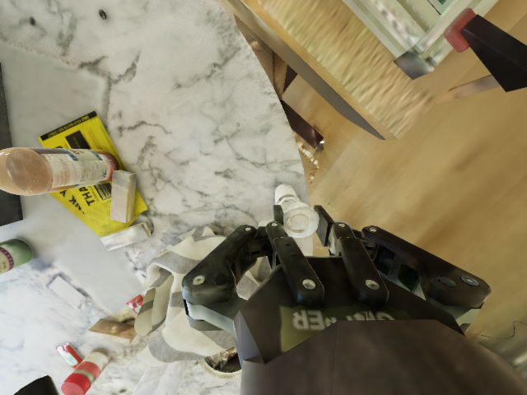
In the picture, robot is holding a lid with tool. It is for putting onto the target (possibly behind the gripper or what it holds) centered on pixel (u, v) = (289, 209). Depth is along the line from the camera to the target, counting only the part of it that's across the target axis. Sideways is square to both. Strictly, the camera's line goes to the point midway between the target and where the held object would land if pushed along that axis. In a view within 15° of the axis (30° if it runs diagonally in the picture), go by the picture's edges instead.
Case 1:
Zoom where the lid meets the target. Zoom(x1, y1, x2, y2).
zoom(240, 160, 340, 260)
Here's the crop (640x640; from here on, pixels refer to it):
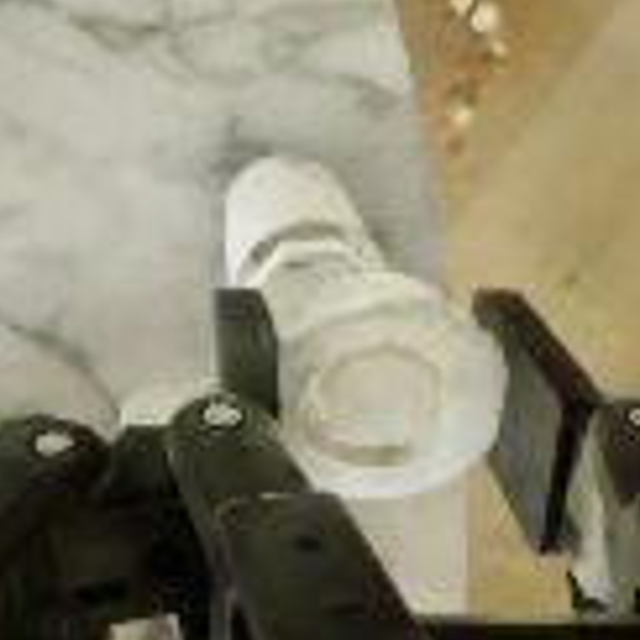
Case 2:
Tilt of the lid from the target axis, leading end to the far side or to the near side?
near side
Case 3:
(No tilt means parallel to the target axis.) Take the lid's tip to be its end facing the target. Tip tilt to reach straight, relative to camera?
18.4° away from the camera.
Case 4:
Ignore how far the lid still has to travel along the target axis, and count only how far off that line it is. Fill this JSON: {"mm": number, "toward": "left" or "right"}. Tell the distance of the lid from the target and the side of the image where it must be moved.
{"mm": 6, "toward": "left"}
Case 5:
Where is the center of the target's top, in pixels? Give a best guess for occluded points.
[316, 316]
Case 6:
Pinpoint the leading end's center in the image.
[368, 352]
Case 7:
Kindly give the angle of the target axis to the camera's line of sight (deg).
18.4°
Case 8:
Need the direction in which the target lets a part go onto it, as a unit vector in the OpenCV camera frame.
[0.05, -0.24, 0.97]
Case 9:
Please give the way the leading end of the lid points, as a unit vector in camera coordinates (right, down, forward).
[0.01, -0.54, 0.84]
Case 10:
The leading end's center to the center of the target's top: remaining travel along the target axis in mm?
Can't tell exactly from this far: probably 13 to 33 mm. A closer look would settle it.
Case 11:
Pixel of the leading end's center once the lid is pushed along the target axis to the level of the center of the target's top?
[350, 307]
